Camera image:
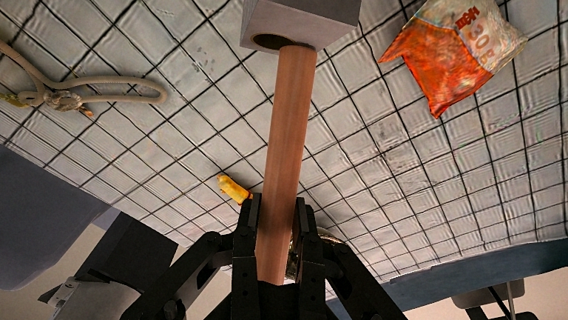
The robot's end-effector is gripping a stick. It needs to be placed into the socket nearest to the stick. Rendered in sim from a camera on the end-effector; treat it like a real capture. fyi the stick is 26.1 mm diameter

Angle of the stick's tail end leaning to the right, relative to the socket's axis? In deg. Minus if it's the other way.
0
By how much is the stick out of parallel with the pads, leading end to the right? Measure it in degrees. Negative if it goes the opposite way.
0
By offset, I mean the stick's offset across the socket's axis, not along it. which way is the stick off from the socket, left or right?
right
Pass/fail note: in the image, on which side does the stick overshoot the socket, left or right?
Right
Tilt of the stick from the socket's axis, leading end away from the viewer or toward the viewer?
Toward
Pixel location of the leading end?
(298,50)
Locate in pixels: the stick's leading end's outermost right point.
(317,53)
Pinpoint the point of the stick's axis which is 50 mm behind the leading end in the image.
(288,124)
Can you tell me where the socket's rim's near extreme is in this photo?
(273,34)
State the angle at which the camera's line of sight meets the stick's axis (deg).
75 deg
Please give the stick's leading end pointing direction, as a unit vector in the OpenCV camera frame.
[0.13, -0.98, -0.17]
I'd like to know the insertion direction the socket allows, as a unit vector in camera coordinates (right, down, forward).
[0.13, -0.98, -0.12]
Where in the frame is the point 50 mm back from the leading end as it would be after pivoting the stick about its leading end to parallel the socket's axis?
(289,124)
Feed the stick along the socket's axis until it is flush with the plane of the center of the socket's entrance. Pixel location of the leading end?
(299,48)
